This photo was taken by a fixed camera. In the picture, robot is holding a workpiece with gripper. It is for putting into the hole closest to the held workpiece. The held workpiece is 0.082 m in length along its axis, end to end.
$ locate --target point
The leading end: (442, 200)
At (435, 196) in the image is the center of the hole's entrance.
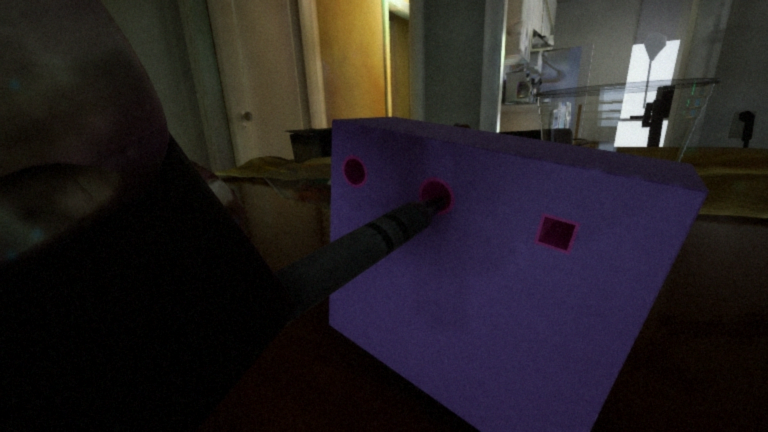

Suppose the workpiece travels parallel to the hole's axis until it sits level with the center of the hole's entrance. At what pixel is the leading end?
(443, 200)

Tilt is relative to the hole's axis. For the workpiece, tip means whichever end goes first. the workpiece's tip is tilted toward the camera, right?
yes

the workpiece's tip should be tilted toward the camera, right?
no

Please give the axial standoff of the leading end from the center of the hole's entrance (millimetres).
1

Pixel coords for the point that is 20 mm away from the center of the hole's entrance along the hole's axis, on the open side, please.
(391, 215)

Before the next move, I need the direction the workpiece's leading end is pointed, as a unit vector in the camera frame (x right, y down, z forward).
[0.62, -0.34, 0.70]

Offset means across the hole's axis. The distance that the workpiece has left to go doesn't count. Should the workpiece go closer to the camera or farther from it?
Farther

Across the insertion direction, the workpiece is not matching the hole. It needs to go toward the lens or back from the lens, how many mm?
Back from the lens, 2 mm.

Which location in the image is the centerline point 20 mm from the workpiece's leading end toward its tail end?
(398, 228)

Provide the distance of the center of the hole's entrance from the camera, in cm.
8.9 cm
